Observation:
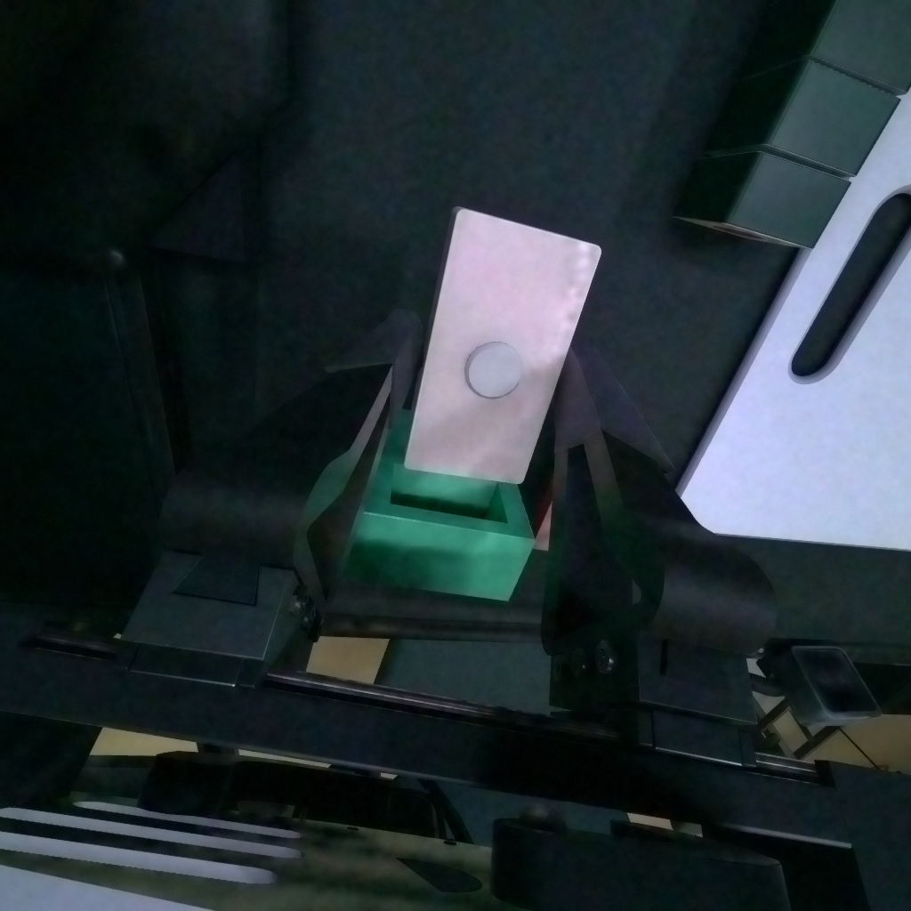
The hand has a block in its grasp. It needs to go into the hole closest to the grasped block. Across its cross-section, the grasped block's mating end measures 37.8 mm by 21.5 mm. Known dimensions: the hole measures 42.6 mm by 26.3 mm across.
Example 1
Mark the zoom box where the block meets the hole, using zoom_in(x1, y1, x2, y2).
zoom_in(180, 150, 640, 610)
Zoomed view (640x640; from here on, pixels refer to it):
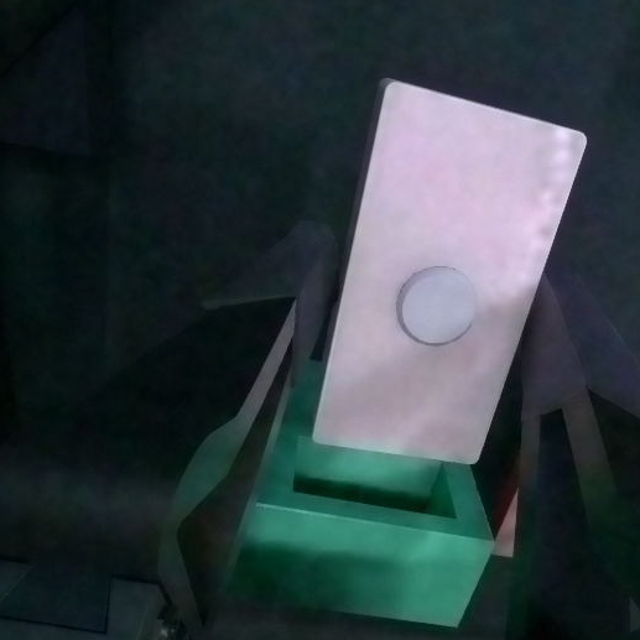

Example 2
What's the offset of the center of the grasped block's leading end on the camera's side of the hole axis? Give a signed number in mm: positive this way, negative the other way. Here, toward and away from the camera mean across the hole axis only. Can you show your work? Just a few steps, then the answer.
Leading end at [389, 431], hole at [374, 475]
Gap along the axis ≈ 20.3 mm
Pushed straight in, it lands at [368, 498]
Its miss has a component of 23.8 px nearer to the camera
Scale that way ≈ 2.19 px/mm
Offset = 23.8 / 2.19 = 10.9 mm
Answer: 10.9

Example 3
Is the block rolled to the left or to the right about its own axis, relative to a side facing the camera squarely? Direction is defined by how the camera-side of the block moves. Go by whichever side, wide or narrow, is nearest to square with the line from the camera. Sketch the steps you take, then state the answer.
Across its leading end, its midline runs from [312, 418] to [463, 444]
Square to the camera, that would run from [314, 410] to [464, 452]
So it's rolled about 12° to the right
Answer: right

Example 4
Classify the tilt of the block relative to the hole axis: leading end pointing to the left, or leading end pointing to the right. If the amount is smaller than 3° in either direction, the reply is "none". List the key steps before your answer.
Leading end at [389, 431]
50 mm back along its center line: [449, 220]
If it were straight, that would be at [454, 221]
The difference has a component of 5.2 px to the left
At about 5.05 px/mm, that's 5.2 / 5.05 = 1.0 mm
Its tail end leans asin(1.0 / 50) = 1° that way, so its leading end points to the right
Answer: none

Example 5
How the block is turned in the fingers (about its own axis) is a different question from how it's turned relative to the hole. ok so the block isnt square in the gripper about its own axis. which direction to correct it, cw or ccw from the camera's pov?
cw

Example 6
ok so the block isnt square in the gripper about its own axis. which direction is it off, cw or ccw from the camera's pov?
ccw

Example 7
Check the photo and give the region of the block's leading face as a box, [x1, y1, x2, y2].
[310, 396, 471, 469]

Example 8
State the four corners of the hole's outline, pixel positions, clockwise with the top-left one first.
[298, 434], [442, 461], [457, 519], [292, 491]

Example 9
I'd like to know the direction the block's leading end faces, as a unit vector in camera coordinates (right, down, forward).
[-0.23, 0.84, 0.48]
